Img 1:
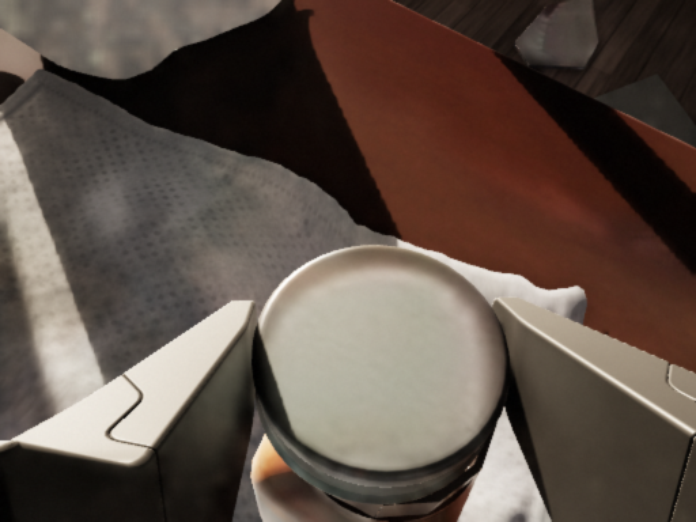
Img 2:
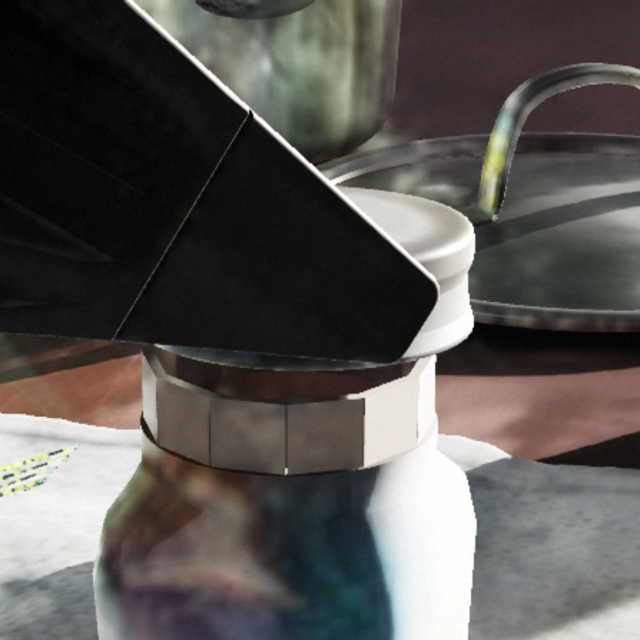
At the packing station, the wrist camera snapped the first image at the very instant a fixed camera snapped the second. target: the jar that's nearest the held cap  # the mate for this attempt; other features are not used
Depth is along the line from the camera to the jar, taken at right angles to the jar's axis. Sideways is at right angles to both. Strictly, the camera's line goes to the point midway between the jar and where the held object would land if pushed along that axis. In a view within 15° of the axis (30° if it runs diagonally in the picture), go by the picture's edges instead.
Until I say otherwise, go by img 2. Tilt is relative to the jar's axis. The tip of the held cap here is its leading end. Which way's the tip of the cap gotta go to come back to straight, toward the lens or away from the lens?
Away
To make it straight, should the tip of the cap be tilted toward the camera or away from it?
The tip should be tilted 4° away from the camera.
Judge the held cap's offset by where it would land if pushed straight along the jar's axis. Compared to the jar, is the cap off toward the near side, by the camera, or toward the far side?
Toward the far side, 4.6 mm.
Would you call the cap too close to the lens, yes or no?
No
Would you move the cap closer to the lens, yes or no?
Yes
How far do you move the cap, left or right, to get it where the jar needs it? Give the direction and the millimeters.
1.9 mm left
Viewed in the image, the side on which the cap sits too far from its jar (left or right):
Right
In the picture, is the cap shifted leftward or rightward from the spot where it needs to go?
It's shifted rightward.
